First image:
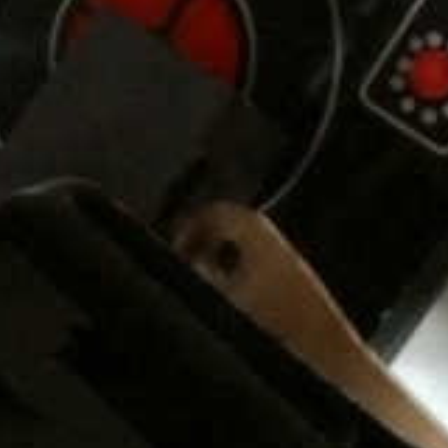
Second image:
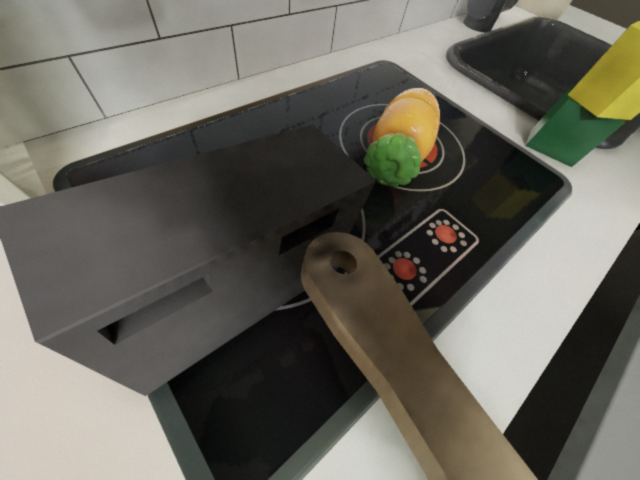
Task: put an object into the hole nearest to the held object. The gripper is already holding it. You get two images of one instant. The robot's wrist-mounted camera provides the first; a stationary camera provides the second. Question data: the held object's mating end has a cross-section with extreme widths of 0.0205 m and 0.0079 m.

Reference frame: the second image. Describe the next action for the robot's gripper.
Tilt the object's back end 7.8° right and 8.0° away from the camera, pivoting on its leading end. Then guide it straight in.
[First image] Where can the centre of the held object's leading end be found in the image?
[194, 219]
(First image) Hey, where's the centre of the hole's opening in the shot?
[174, 205]
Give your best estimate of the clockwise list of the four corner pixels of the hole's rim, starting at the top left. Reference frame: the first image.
[198, 157], [211, 163], [151, 250], [134, 250]
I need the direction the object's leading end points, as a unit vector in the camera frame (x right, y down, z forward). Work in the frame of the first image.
[-0.68, -0.70, 0.22]
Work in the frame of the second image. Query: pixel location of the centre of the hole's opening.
[309, 231]
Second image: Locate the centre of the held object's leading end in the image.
[321, 242]
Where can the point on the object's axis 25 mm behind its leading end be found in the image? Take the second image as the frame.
[370, 317]
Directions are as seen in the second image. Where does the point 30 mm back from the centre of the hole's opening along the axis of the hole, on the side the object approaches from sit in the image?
[381, 310]
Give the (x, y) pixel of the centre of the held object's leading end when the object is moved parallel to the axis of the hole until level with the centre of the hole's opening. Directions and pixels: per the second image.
[310, 230]
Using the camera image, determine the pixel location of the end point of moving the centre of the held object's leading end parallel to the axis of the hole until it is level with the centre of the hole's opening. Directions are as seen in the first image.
[174, 204]
